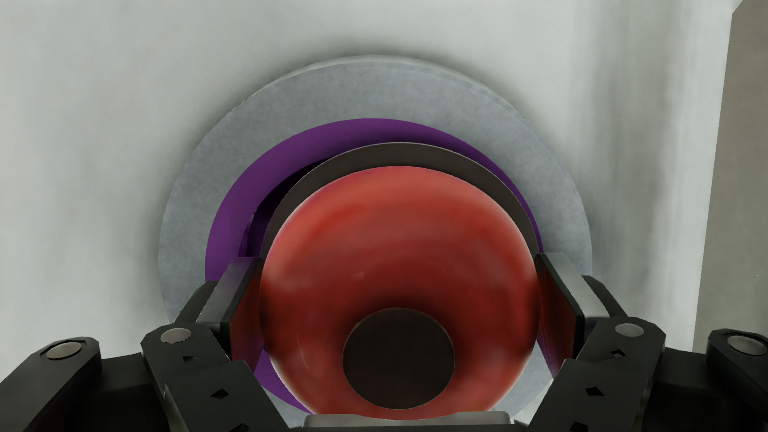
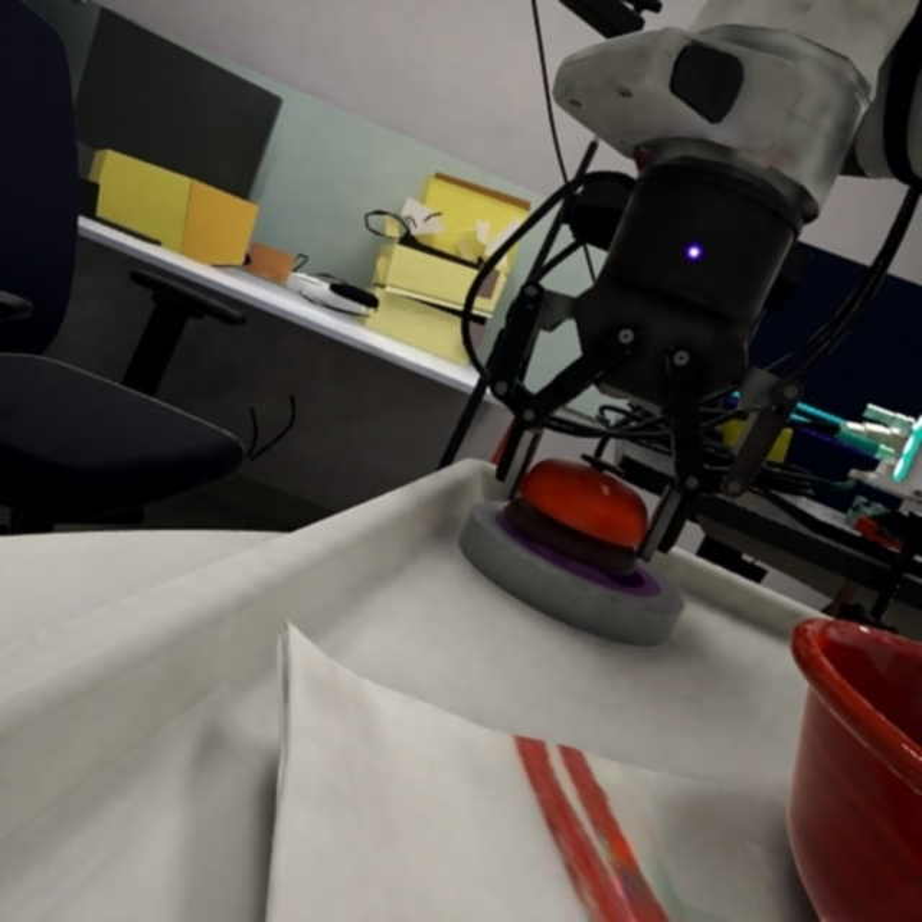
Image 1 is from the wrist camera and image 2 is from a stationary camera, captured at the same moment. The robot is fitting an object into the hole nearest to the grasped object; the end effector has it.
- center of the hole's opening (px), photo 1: (374, 282)
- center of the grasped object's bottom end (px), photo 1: (399, 273)
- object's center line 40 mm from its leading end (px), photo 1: (403, 352)
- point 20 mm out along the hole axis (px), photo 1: (372, 317)
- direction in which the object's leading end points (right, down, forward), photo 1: [0.00, -0.32, 0.95]
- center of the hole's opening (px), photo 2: (576, 550)
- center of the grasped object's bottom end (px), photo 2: (566, 540)
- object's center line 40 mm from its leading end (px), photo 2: (598, 468)
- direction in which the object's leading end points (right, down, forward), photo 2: [-0.37, 0.91, 0.18]
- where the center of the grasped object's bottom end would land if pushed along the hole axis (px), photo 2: (563, 546)
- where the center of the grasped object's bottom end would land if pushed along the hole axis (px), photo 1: (399, 268)

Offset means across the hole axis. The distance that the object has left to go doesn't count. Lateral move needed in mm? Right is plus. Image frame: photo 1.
-7 mm

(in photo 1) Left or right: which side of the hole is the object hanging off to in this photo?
right

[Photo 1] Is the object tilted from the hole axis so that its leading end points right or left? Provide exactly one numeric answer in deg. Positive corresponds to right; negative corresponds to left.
0

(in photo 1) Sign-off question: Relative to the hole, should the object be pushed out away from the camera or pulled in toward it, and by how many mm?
Out away from the camera, 4 mm

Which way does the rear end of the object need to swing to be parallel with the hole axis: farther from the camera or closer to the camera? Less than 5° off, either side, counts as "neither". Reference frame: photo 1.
neither

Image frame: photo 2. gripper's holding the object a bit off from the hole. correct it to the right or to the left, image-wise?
to the right

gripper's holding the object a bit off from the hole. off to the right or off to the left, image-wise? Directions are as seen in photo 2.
to the left

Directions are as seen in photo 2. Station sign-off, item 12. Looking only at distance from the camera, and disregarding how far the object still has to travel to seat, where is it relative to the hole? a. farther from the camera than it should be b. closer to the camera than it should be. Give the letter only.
b

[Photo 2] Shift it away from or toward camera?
Away
